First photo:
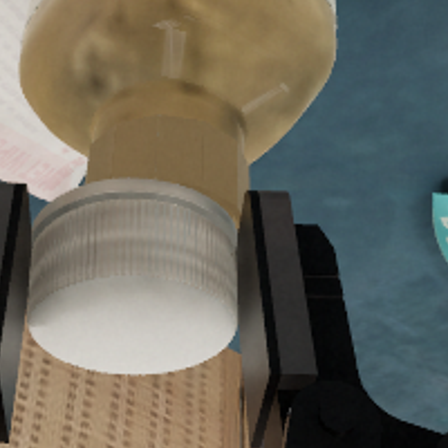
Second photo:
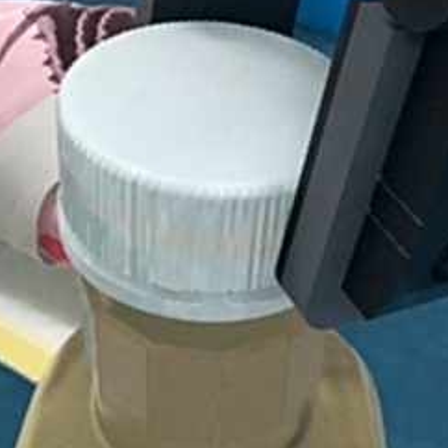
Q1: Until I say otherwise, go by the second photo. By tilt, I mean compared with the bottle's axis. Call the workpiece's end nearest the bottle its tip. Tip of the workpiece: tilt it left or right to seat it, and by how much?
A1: Right by 2°

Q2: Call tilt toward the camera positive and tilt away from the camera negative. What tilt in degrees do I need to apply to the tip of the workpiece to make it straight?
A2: +3°

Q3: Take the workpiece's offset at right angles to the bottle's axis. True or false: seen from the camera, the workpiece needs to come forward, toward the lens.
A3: True
